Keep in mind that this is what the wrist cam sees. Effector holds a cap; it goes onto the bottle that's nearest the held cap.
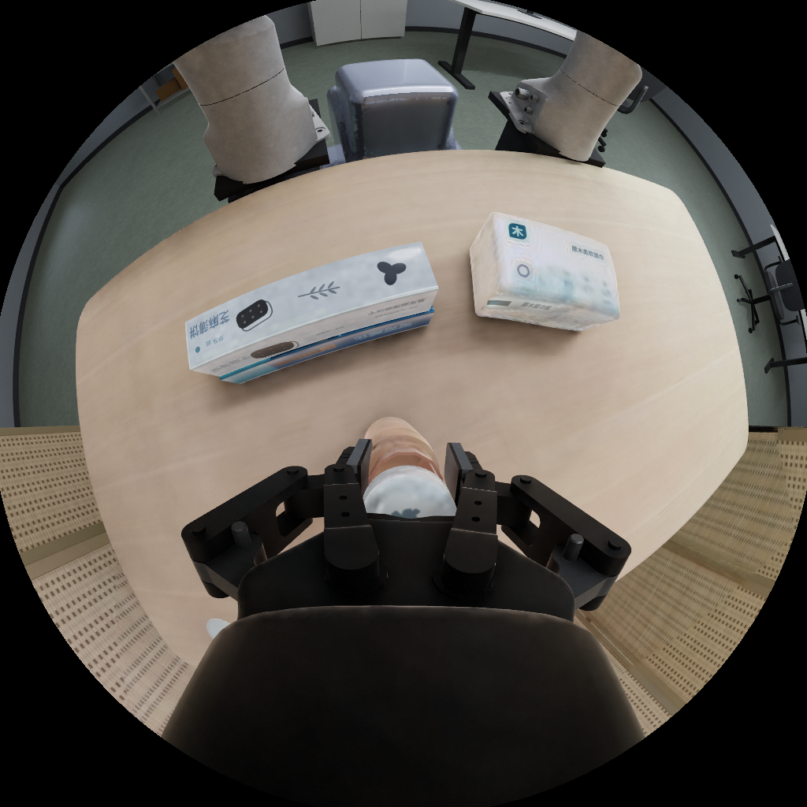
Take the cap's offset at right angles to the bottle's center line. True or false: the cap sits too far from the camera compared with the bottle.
True
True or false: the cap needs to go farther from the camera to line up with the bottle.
False
